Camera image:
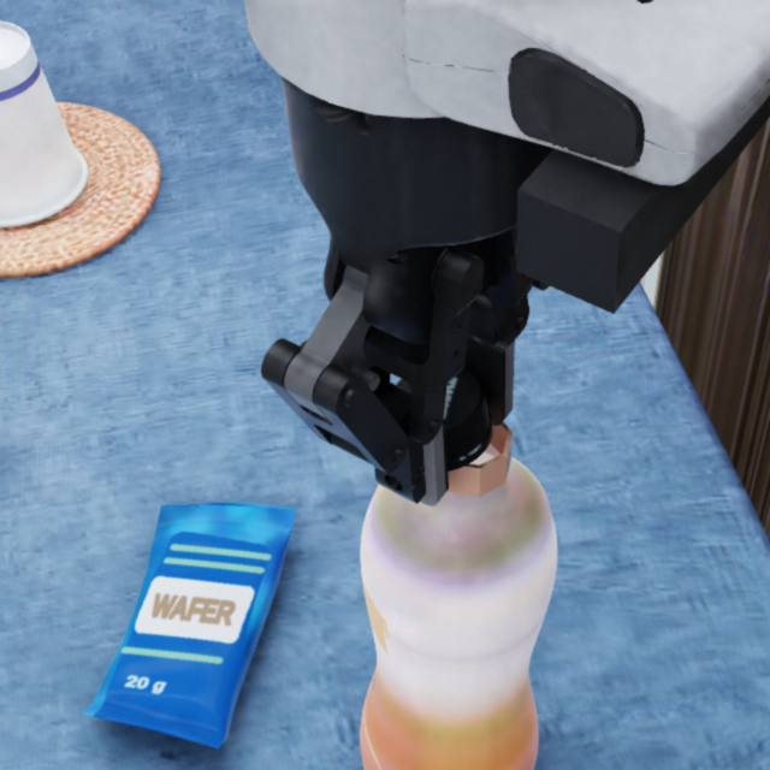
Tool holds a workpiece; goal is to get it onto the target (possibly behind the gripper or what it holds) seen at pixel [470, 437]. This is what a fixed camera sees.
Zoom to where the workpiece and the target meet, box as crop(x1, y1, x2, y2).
crop(310, 300, 560, 550)
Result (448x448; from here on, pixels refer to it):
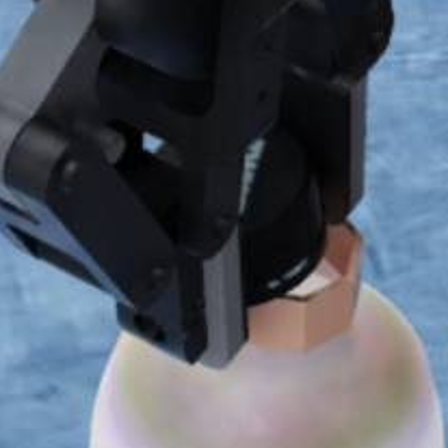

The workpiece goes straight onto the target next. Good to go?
Not yet. Swing the workpiece's top 10.1° to the right, pivoting on its lower end. Move the workpiece 0.0092 m to the right and 0.0026 m away from the viewer. Then push it straight on.

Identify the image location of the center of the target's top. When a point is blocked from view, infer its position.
(288,246)

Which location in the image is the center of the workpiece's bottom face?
(237,241)

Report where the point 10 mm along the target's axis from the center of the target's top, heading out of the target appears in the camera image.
(290,208)

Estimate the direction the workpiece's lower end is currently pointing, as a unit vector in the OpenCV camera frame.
[0.19, 0.71, 0.68]

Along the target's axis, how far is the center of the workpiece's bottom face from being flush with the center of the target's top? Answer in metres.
0.0037 m

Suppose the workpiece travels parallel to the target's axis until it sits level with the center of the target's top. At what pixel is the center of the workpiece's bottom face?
(237,256)
